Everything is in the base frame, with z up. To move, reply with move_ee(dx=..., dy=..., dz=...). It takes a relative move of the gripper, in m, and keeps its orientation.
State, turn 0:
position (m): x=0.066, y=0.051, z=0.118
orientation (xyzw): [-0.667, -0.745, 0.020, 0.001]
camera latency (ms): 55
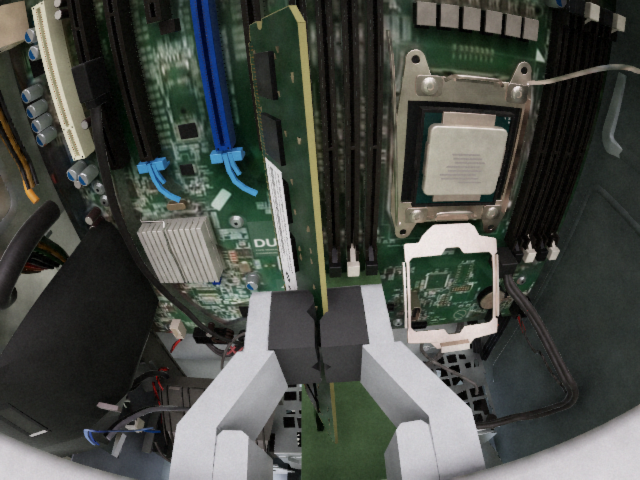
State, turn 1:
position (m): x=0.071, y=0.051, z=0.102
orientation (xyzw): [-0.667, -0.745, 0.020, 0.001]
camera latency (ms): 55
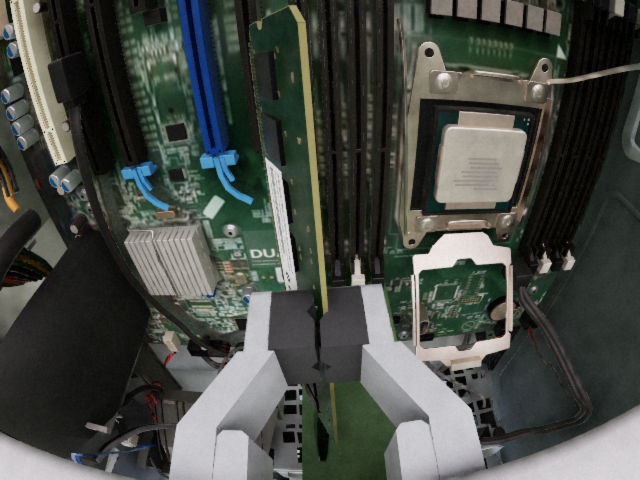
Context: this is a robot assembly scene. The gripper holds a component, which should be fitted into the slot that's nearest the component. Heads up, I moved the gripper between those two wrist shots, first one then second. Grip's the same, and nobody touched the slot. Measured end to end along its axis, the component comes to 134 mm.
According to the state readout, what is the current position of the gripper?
x=0.071, y=0.051, z=0.102

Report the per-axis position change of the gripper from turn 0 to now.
x=0.005, y=0.000, z=-0.016
